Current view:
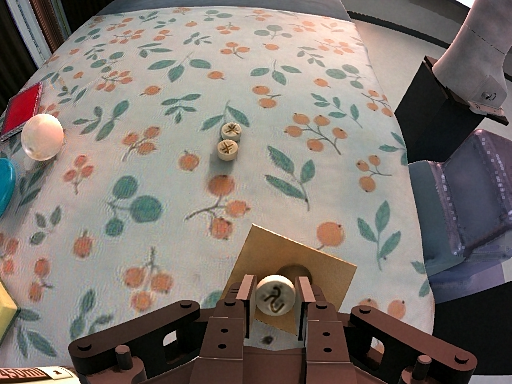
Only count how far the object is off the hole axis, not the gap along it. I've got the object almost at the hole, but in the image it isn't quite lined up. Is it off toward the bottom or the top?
bottom
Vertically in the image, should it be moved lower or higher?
Higher
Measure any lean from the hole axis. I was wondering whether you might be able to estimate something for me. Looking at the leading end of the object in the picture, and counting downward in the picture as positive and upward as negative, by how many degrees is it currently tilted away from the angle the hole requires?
-12°
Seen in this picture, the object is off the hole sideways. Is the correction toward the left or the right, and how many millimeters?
Toward the right, 12 mm
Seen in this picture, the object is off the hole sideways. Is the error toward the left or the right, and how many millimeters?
Toward the left, 12 mm
